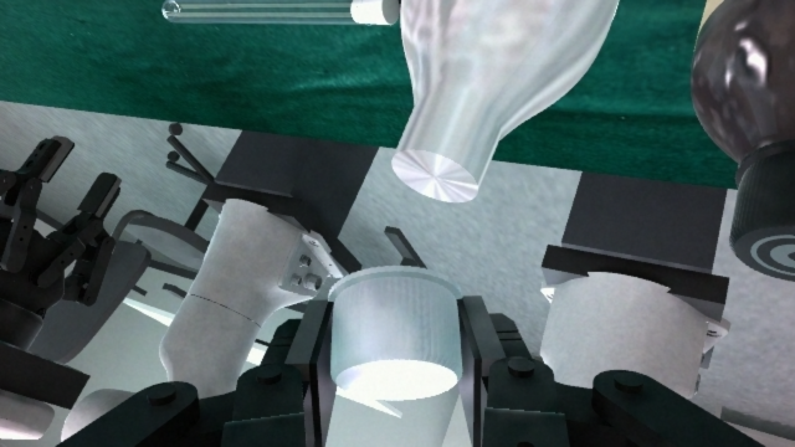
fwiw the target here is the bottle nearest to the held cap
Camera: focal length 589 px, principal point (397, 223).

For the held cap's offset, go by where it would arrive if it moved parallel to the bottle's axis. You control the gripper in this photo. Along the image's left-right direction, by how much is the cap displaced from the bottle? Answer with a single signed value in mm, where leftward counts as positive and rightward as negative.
-2.6 mm
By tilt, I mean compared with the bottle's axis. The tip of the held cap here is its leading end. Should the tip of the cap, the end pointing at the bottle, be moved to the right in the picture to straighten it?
Yes
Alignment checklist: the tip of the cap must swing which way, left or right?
right
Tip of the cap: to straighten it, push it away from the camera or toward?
Toward
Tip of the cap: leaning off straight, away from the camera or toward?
Away
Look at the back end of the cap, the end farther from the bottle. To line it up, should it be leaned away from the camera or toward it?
Away
